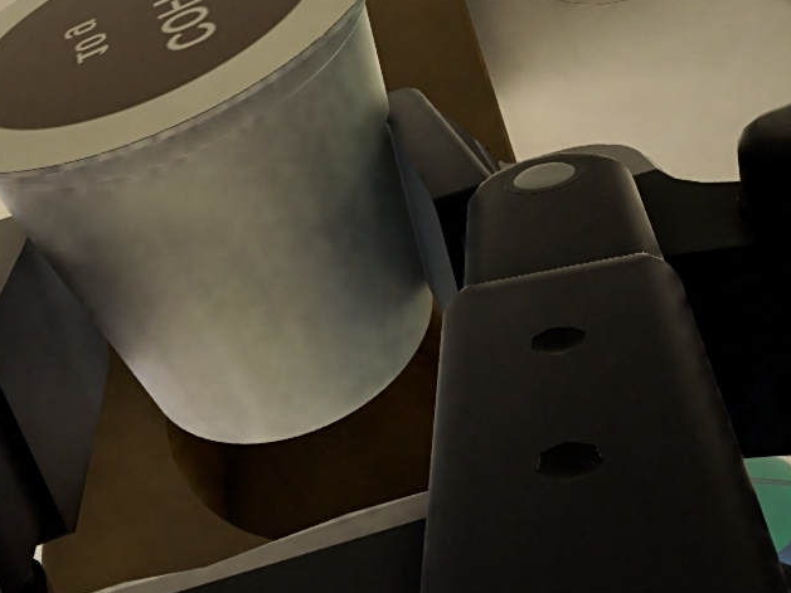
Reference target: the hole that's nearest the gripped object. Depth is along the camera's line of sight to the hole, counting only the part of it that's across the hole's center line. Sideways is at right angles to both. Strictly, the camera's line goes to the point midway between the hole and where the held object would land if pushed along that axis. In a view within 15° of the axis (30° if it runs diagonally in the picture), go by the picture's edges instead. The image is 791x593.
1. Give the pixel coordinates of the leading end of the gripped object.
(289, 329)
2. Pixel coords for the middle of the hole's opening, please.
(316, 385)
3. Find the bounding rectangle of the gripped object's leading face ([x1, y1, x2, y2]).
[152, 232, 434, 448]
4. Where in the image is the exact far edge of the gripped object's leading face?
(250, 254)
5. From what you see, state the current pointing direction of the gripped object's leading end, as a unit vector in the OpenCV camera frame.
[0.35, 0.77, 0.54]
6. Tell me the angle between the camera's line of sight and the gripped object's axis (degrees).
51 degrees
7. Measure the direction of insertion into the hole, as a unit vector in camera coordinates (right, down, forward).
[0.27, 0.60, 0.76]
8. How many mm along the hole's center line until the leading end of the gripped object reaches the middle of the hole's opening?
14 mm
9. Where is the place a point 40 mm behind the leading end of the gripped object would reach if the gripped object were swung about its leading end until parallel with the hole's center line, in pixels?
(180, 113)
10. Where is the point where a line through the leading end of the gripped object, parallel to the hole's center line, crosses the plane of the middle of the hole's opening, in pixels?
(316, 382)
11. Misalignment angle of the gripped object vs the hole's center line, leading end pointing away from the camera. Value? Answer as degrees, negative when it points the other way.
-16
